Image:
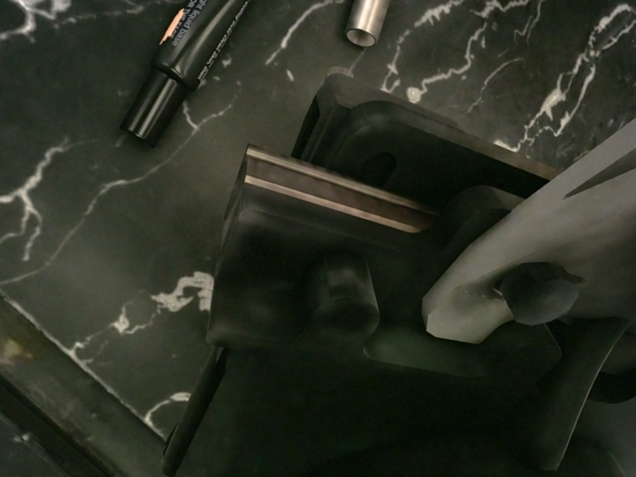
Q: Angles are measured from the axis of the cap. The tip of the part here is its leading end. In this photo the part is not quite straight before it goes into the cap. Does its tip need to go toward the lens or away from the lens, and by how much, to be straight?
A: Toward the lens, 6°

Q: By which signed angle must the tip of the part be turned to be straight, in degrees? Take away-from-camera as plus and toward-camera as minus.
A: -6°

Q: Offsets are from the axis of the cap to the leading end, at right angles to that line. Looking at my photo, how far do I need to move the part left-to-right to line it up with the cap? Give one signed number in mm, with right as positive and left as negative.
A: +3.5 mm
